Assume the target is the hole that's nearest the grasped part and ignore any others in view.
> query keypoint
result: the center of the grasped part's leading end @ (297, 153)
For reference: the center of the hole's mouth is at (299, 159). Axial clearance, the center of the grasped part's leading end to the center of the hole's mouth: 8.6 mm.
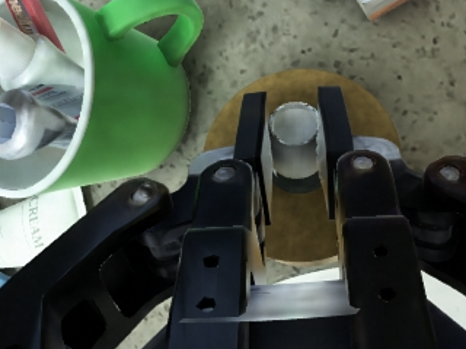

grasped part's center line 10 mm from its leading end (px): (295, 138)
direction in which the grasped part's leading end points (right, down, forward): [0.04, 0.44, 0.89]
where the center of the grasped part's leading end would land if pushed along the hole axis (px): (299, 161)
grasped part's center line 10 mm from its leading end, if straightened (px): (294, 144)
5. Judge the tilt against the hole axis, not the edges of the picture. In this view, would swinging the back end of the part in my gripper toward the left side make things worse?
No
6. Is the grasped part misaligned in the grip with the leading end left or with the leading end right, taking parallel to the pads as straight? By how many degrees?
0 degrees
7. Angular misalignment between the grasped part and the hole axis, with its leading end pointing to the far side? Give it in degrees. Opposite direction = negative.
-9
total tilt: 10 degrees
